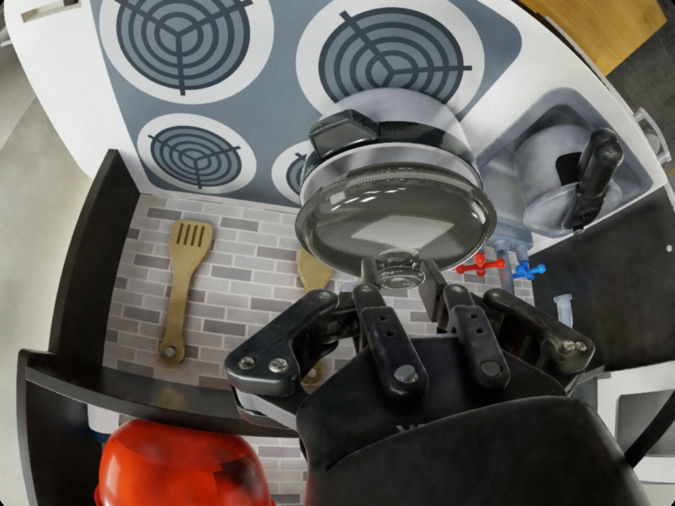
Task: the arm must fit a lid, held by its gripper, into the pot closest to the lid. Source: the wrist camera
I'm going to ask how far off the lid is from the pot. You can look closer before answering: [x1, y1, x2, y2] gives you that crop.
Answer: [200, 0, 570, 370]
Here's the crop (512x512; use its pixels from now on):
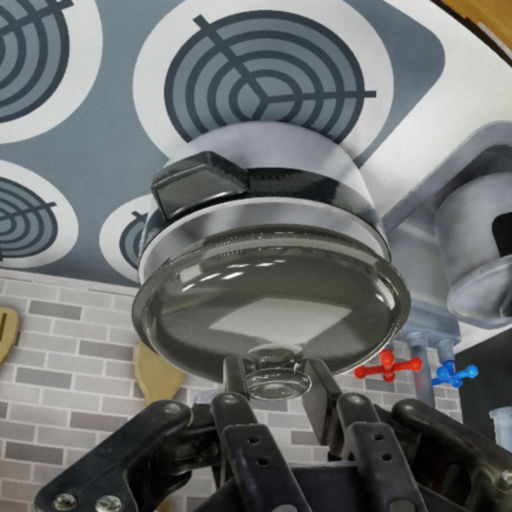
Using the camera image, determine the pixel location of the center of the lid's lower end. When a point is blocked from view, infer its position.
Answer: [271, 308]
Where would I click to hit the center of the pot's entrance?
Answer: [265, 284]
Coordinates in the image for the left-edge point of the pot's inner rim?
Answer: [149, 292]
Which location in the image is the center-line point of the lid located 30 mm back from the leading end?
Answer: [274, 370]
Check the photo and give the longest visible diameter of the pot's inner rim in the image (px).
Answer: 240 px
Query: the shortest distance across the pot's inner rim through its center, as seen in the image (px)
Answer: 128 px
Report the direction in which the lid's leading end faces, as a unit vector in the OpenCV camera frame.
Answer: [0.04, -0.90, 0.43]
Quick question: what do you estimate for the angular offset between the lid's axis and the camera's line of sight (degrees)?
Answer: 59.0 deg
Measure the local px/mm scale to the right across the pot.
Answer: 2.0
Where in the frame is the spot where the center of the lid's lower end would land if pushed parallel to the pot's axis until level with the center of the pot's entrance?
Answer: [268, 275]
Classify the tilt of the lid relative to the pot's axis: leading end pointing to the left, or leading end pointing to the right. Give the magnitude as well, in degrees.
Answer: left, 0.5 deg
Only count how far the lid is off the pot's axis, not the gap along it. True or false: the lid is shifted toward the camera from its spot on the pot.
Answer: True
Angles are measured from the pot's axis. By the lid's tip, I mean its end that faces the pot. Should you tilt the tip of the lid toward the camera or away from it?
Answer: toward
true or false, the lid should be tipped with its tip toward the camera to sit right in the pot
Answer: true
